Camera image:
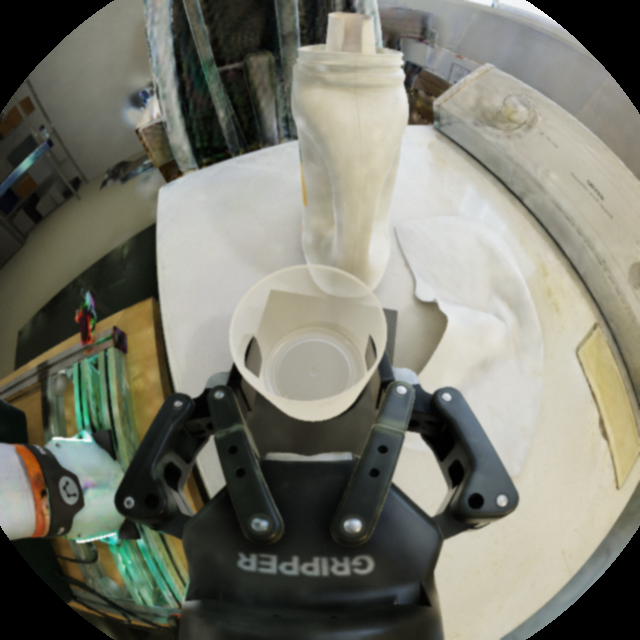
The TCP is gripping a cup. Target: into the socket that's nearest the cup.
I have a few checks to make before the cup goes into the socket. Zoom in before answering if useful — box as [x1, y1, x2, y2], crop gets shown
[180, 270, 390, 480]
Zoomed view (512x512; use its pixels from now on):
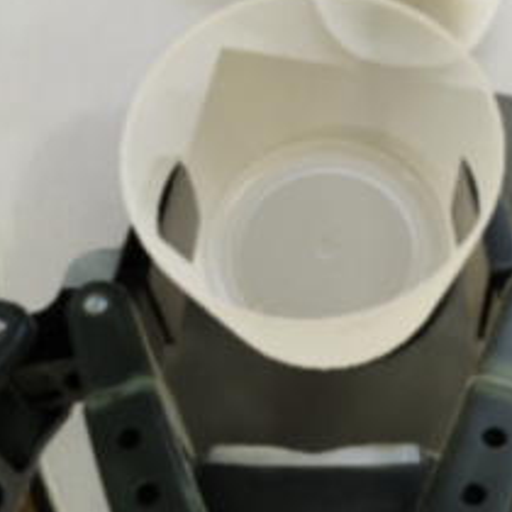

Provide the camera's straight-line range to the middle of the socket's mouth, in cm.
16.6 cm

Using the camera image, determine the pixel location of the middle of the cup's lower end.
(326, 251)

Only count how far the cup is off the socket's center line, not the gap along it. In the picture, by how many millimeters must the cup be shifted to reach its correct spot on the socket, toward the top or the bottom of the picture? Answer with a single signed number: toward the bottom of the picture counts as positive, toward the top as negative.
-4.2 mm

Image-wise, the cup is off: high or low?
Low

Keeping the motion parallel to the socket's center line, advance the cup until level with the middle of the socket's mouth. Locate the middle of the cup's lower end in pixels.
(327, 256)

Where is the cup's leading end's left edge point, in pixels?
(212, 250)

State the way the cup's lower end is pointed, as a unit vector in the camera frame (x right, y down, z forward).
[0.03, 0.51, 0.86]

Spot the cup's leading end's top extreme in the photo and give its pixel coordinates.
(327, 148)

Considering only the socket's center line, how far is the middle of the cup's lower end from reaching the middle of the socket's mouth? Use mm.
Hard to tell when looking along the axis: about 0 to 12 mm. A side view would help.

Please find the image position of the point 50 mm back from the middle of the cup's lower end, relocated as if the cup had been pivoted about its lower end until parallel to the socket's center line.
(313, 188)

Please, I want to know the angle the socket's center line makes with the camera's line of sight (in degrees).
14°

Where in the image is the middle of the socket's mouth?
(339, 240)

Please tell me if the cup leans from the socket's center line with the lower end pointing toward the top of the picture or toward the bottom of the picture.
down

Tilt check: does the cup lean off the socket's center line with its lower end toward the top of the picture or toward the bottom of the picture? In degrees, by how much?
down, 6°
